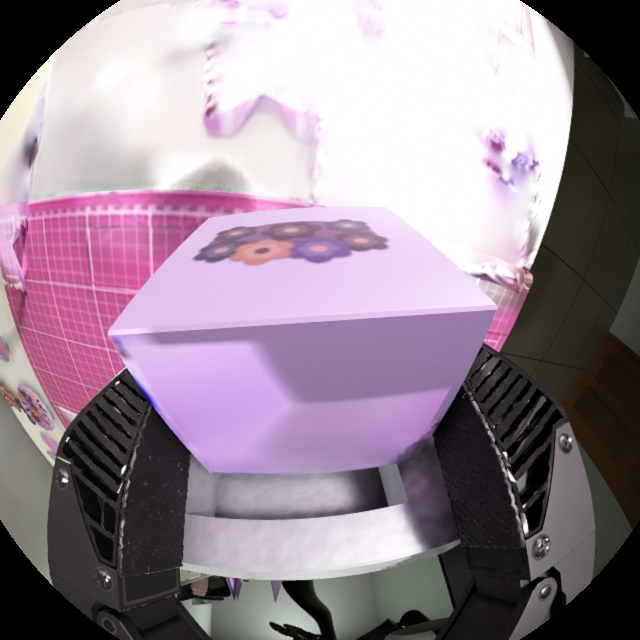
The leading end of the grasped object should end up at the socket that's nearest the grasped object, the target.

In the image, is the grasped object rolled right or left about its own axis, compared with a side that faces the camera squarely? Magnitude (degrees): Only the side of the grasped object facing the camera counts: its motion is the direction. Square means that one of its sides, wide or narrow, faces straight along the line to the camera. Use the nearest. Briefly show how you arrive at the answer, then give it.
Across its leading end, its midline runs from [223, 398] to [392, 386]
Square to the camera, that would run from [223, 400] to [391, 385]
So it's rolled about 2° left
Answer: Left, 2 degrees

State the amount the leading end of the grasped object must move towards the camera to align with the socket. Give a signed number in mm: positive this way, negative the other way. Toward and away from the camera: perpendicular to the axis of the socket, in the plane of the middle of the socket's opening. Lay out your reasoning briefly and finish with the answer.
Leading end at [307, 395], socket at [287, 432]
Gap along the axis ≈ 7.9 mm
Pushed straight in, it lands at [309, 408]
Its miss has a component of 19.3 px away from the camera
Scale that way ≈ 1.96 px/mm
Offset = 19.3 / 1.96 = 9.8 mm
Answer: 9.8

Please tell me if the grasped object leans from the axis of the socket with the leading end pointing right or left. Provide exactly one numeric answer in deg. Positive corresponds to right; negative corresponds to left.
0

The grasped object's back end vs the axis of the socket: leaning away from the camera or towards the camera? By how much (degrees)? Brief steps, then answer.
If it were straight, the grasped object would be seen about 44° from end-on
It's seen about 36° from end-on
Its back end leans 44 - 36 = 8° towards the camera, so its leading end points away from the camera
Answer: Towards, 8 degrees

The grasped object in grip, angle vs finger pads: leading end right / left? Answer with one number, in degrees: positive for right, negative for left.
0
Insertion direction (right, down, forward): [0.06, 0.87, 0.49]
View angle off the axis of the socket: 37 degrees
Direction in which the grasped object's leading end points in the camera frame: [0.02, 0.79, 0.61]
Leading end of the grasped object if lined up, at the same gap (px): [284, 419]
